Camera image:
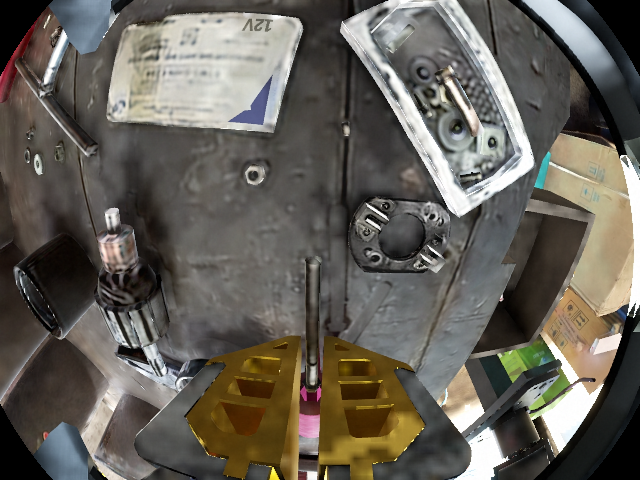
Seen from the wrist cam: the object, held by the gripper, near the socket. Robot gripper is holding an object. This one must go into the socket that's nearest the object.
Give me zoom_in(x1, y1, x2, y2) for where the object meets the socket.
zoom_in(260, 330, 360, 430)
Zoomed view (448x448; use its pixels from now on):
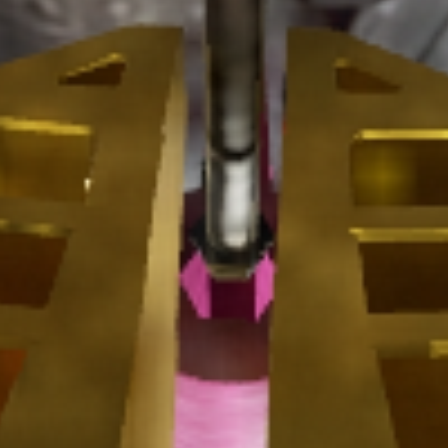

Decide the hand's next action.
It's lined up and straight, so guide it straight in.

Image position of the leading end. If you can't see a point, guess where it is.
(231,254)

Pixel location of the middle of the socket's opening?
(230,279)

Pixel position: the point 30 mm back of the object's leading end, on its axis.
(233,85)

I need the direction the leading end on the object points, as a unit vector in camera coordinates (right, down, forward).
[-0.03, 0.89, 0.45]

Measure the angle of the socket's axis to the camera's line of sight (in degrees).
28.3°

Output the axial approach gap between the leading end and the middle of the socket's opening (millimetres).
5 mm

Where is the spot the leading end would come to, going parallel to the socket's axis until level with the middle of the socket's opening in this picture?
(231,276)
